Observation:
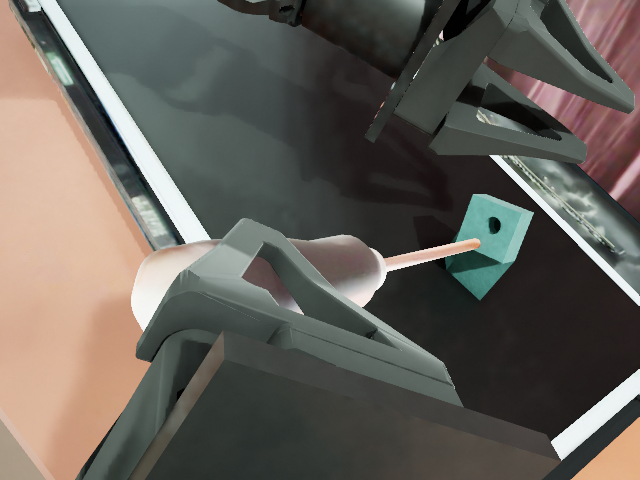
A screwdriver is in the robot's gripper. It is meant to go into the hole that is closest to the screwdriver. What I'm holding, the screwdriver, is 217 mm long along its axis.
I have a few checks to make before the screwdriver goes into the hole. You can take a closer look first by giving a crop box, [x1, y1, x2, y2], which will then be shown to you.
[440, 190, 540, 290]
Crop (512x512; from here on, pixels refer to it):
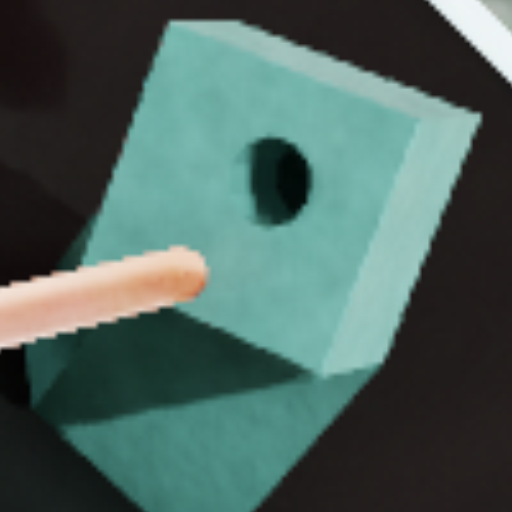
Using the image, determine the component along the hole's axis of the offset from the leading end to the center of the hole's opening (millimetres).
5
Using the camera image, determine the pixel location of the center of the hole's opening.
(269, 182)
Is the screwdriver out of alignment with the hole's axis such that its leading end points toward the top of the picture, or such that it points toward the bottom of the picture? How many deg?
0°
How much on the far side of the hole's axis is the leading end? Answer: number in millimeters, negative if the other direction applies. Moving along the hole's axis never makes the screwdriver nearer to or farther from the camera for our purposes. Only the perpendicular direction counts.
9
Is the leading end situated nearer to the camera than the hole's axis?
no
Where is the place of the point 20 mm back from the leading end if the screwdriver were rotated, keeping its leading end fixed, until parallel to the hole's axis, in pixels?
(100, 286)
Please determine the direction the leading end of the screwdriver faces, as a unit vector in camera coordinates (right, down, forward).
[0.61, -0.06, 0.79]
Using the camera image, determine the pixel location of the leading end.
(181, 274)
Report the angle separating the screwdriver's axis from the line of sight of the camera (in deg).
24
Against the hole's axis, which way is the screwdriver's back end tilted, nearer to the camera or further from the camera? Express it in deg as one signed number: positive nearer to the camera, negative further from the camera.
1
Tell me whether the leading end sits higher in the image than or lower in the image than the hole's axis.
lower
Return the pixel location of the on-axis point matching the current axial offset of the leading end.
(251, 184)
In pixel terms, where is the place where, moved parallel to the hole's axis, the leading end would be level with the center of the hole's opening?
(200, 271)
